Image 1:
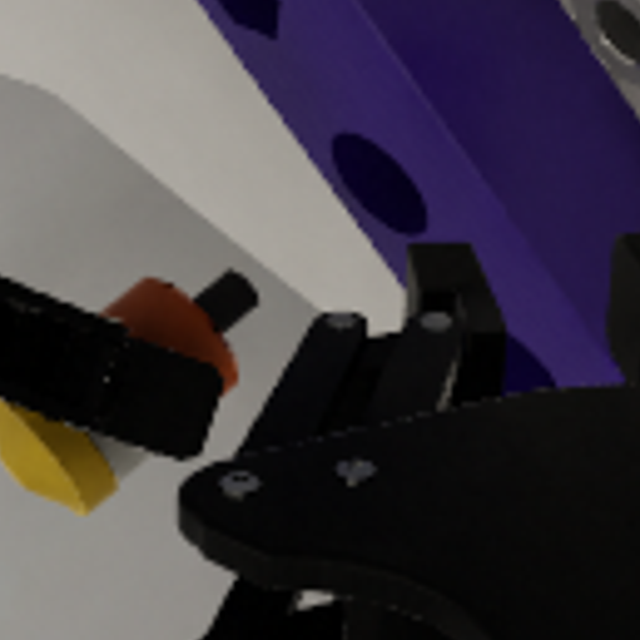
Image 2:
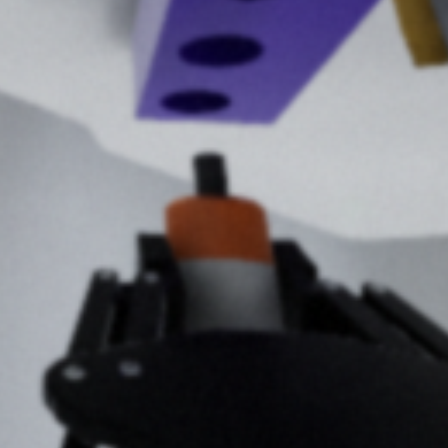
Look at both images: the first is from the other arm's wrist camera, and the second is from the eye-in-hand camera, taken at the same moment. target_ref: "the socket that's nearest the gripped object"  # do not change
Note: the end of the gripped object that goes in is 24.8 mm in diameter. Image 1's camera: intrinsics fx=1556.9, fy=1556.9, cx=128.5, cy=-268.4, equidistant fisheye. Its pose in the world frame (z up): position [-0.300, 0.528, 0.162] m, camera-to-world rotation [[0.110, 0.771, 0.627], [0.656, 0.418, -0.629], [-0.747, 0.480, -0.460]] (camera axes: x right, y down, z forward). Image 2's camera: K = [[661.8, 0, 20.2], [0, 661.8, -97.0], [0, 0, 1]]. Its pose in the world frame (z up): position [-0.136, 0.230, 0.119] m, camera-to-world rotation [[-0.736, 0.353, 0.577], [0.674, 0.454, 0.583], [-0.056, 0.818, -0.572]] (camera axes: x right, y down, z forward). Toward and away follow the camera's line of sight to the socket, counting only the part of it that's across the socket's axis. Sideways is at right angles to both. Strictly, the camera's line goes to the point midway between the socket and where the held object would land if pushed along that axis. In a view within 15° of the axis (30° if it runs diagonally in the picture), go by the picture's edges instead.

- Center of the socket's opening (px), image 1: (378, 184)
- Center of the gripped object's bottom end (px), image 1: (244, 286)
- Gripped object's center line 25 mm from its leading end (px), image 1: (145, 367)
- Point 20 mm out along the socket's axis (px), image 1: (306, 248)
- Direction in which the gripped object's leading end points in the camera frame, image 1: [0.75, -0.47, 0.46]
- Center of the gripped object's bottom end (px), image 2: (208, 156)
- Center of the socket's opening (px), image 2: (220, 52)
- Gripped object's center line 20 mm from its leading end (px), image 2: (216, 233)
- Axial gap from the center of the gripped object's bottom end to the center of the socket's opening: 31.8 mm
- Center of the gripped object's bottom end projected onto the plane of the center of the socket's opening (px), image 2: (197, 50)
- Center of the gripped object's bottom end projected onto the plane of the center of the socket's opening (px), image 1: (360, 185)
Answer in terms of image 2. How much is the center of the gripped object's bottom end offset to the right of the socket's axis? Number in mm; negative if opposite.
-6.9
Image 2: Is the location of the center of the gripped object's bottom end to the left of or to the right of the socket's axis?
Left
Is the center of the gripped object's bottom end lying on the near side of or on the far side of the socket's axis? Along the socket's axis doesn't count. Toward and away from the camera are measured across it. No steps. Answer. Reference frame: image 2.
Near side
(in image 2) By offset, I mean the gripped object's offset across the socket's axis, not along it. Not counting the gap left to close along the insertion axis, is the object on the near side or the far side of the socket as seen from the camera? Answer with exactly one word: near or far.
near
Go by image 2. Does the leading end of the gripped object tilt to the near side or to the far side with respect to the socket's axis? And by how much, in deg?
0 deg
